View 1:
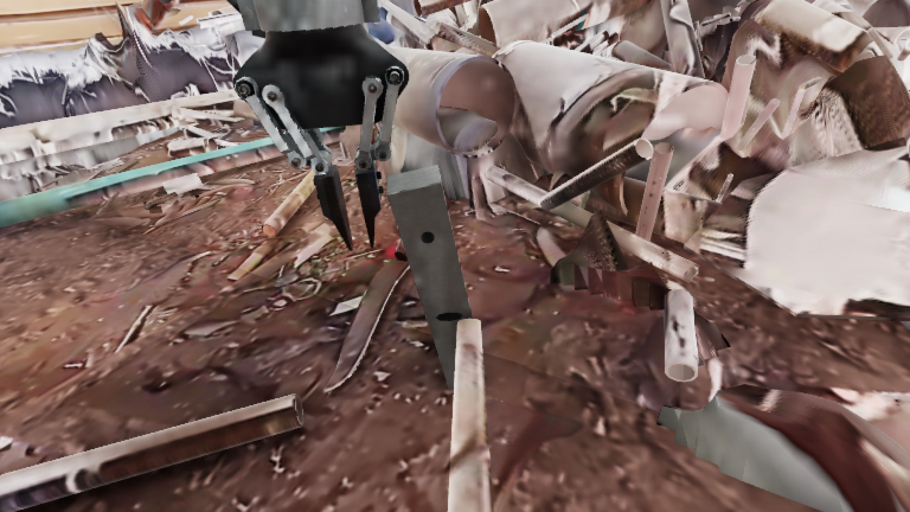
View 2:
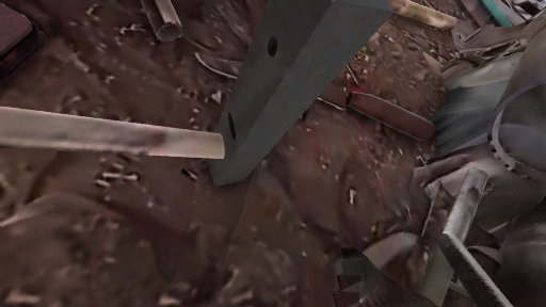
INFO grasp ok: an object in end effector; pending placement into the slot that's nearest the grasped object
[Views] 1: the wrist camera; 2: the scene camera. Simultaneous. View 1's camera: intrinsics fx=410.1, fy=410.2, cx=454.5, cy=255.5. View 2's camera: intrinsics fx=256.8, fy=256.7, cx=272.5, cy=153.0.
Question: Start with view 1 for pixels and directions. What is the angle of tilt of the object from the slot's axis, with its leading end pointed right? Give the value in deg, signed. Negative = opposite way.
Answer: 6
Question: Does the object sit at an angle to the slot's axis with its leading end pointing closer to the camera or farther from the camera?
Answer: farther
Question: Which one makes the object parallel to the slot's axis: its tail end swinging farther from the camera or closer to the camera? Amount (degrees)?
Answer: 17° farther
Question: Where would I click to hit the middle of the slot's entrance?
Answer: x=449, y=316
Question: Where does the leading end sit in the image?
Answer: x=468, y=321
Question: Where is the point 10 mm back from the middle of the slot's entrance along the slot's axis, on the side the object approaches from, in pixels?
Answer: x=451, y=327
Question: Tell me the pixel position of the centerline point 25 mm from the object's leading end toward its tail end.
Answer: x=469, y=342
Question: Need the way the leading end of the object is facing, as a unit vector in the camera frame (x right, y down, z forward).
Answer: [0.03, -0.30, 0.95]
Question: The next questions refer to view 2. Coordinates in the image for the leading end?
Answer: x=222, y=146
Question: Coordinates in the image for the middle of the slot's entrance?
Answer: x=231, y=126
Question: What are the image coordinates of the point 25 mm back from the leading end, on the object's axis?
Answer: x=174, y=141
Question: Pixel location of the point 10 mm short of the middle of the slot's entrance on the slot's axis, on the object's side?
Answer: x=214, y=128
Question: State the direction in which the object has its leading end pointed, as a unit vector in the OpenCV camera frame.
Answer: [0.74, 0.06, 0.67]
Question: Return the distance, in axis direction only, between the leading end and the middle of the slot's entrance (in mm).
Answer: 9
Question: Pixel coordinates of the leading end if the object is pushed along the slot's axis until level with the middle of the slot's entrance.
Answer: x=237, y=144
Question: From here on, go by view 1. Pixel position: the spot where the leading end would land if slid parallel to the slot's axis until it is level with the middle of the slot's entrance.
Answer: x=466, y=312
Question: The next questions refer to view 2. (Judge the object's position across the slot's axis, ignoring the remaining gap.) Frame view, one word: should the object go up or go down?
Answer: up
